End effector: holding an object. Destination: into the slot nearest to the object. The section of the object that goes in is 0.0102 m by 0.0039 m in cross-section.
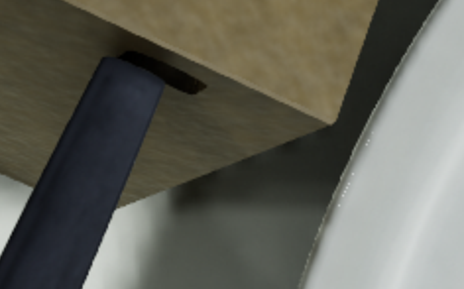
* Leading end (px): (135, 66)
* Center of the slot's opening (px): (162, 72)
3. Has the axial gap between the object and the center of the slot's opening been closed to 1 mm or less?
Yes
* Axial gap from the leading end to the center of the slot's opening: 0.6 mm
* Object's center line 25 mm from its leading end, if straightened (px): (70, 243)
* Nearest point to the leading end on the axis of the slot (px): (161, 76)
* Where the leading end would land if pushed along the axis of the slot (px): (136, 63)
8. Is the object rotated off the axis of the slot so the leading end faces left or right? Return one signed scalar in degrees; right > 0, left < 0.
4
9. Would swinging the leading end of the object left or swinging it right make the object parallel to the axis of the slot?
Left
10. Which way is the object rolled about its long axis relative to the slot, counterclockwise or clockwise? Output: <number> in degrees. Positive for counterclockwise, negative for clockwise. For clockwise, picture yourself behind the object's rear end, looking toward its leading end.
12
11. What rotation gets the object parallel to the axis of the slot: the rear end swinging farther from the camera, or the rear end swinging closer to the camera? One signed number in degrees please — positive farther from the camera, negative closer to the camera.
0
